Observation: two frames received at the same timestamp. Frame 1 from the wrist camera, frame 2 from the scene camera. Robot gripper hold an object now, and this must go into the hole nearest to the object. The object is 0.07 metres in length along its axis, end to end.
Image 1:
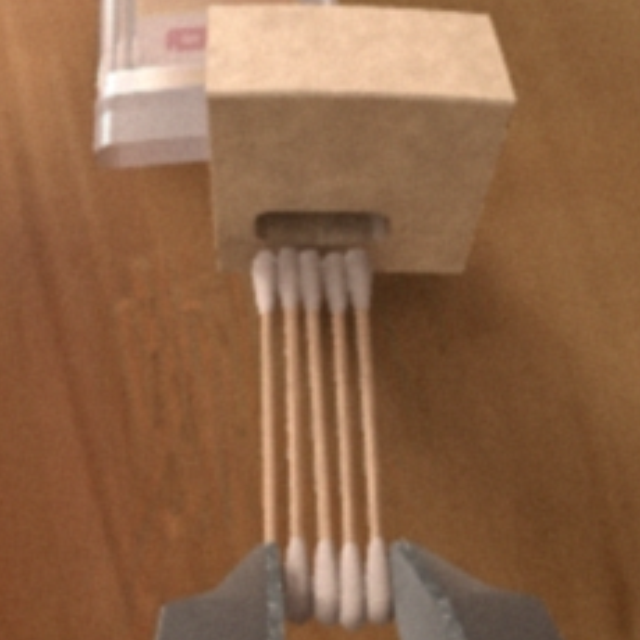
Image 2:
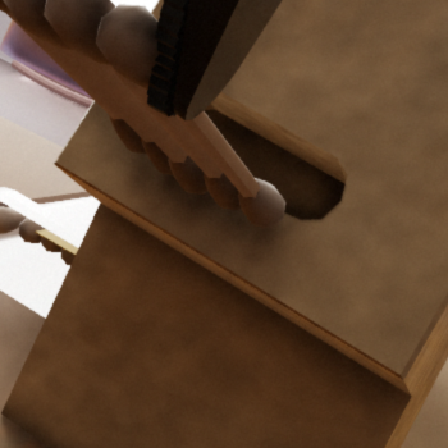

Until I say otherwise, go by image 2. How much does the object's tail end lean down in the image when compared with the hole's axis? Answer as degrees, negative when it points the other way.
1
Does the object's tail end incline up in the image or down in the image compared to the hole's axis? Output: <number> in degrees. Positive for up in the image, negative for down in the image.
-1
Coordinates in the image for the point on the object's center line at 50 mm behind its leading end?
x=94, y=55
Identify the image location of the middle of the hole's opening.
x=243, y=150
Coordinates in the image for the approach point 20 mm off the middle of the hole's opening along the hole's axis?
x=215, y=104
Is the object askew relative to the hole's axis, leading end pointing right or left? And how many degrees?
right, 1°
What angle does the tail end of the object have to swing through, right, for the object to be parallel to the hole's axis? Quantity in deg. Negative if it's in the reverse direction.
1
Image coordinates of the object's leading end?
x=207, y=180
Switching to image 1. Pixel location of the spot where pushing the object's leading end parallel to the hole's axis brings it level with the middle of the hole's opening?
x=312, y=246
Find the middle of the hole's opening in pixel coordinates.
x=322, y=228
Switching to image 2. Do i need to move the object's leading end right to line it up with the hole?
yes
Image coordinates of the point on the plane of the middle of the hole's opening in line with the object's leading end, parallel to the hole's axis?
x=209, y=181
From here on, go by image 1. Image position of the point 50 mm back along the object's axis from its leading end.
x=324, y=506
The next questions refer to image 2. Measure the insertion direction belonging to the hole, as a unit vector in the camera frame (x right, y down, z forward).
[0.23, 0.32, 0.92]
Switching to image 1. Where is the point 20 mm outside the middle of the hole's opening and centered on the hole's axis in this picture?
x=328, y=319
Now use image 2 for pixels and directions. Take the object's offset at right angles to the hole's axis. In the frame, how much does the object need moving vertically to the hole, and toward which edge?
3 mm, toward the top edge
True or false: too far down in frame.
True
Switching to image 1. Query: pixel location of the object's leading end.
x=312, y=250
